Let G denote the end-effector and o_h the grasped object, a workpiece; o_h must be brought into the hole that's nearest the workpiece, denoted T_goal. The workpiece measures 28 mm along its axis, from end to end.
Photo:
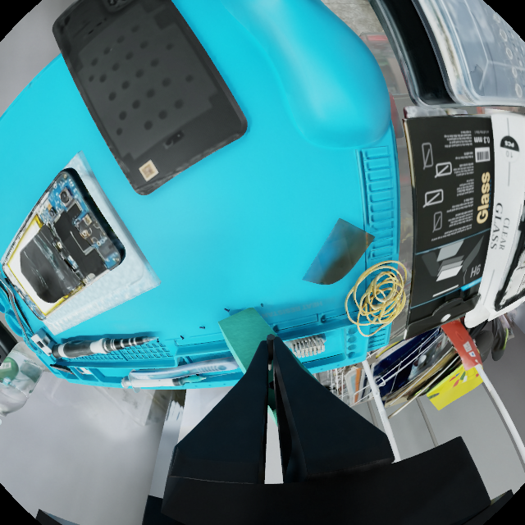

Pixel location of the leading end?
[269, 369]
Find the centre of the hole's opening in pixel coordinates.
[273, 384]
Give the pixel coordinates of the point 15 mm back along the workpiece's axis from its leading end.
[270, 353]
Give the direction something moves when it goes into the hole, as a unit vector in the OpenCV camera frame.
[0.17, 0.86, 0.49]
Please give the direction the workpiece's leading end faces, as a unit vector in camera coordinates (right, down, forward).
[0.00, 0.86, 0.50]
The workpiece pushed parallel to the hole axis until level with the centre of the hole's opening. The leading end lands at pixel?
[270, 371]
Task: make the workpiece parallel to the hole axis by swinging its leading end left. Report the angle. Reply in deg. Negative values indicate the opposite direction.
-9.3
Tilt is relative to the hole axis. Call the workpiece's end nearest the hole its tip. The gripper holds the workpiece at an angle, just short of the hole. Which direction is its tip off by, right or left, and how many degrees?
Left, 9.3 degrees
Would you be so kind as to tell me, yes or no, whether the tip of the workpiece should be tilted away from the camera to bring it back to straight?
No
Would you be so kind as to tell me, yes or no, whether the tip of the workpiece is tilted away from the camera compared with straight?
Yes
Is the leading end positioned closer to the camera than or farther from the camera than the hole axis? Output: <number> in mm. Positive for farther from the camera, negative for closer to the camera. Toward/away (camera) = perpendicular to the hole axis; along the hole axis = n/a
9.3
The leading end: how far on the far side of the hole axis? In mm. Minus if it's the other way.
9.3
